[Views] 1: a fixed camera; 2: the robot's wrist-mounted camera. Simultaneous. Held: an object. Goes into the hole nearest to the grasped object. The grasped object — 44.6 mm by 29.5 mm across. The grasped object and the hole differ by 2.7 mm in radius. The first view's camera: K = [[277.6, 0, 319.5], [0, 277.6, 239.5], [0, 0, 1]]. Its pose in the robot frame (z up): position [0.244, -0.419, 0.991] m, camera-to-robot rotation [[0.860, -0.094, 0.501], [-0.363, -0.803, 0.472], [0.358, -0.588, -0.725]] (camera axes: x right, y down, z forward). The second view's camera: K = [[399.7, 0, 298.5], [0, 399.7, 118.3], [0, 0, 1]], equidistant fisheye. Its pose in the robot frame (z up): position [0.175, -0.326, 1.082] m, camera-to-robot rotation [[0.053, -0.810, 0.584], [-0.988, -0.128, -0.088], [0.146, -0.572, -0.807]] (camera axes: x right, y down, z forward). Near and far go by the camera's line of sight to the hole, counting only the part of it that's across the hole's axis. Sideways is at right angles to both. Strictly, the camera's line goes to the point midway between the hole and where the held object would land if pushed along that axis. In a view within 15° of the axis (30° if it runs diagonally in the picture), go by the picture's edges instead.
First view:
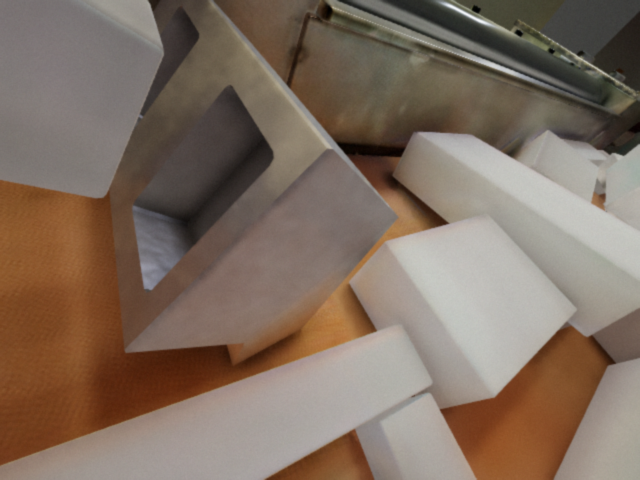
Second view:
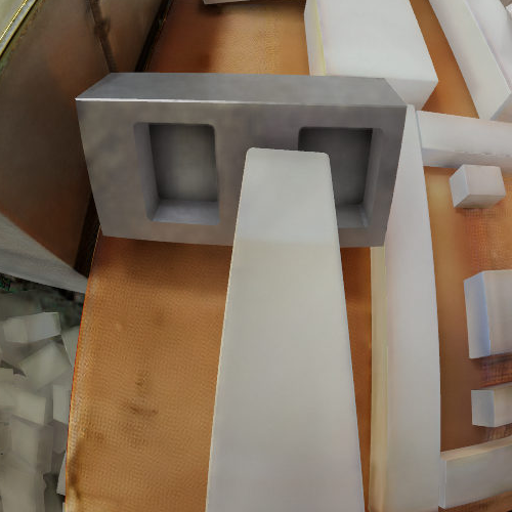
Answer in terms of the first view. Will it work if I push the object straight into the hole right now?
No. Swing the object's tail end 9 degrees toward the top of the picture and 5 degrees to the near side, pivoting on its leading end. Roll it 3 degrees counterclockwise, as seen from its tail end. Move the object 11.7 mm toward the bottom of the picture and 19.6 mm to the near side. Then slide it straight in.
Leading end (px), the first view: (128, 105)
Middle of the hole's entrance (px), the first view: (188, 186)
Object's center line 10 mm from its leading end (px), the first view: (78, 84)
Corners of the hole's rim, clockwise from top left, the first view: (229, 81), (277, 157), (145, 296), (131, 205)
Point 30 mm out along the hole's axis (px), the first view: (32, 118)
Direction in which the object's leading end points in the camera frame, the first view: [0.66, 0.13, 0.74]
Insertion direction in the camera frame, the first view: [0.53, 0.24, 0.81]
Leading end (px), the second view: (284, 193)
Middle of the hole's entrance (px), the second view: (337, 181)
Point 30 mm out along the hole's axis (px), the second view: (347, 223)
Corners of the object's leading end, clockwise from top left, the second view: (247, 145), (328, 151), (314, 232), (246, 228)
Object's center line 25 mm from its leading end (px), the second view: (283, 242)
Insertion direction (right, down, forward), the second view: [-0.03, -0.37, 0.93]
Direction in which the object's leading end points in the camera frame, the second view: [-0.01, -0.53, 0.85]
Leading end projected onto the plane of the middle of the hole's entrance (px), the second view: (284, 176)
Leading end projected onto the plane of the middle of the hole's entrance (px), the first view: (176, 133)

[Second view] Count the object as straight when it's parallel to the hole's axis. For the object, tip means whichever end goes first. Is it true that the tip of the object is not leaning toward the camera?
No

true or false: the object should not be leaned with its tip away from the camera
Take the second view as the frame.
false

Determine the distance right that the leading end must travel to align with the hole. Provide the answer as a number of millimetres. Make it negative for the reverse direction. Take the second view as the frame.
22.1

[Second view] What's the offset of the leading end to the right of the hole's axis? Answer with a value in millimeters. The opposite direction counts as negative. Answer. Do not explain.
-22.1
